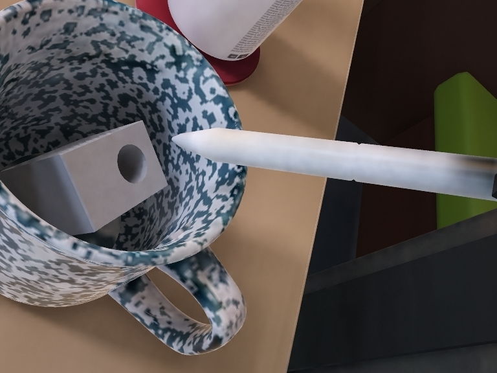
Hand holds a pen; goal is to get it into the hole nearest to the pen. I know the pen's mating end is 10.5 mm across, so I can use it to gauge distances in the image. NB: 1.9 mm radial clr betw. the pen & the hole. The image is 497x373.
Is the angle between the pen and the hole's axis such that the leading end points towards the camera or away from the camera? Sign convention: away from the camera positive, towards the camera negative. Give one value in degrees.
-6

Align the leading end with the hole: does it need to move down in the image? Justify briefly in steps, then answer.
Leading end at (172, 139), hole at (132, 163)
Gap along the axis ≈ 24.3 mm
Pushed straight in, it lands at (120, 152)
Its miss has a component of 13.6 px up in the image
Scale that way ≈ 2.85 px/mm
Offset = 13.6 / 2.85 = 4.8 mm
=> Yes

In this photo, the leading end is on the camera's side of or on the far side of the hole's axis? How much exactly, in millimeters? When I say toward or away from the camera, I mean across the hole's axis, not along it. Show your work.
Leading end at (172, 139), hole at (132, 163)
Gap along the axis ≈ 24.3 mm
Pushed straight in, it lands at (120, 152)
Its miss has a component of 8.5 px towards the camera
Scale that way ≈ 2.07 px/mm
Offset = 8.5 / 2.07 = 4.1 mm
=> 4.1 mm to the camera's side

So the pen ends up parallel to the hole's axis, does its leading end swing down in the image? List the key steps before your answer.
Leading end at (172, 139)
50 mm back along its center line: (323, 158)
If it were straight, that would be at (313, 101)
The difference has a component of 57.9 px down in the image
At about 3.66 px/mm, that's 57.9 / 3.66 = 15.8 mm
Its back end leans asin(15.8 / 50) = 18° that way, so its leading end points up in the image
=> Yes
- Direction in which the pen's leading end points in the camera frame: [-0.91, -0.14, 0.38]
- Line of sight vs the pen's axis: 58°
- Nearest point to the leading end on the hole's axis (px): (184, 151)
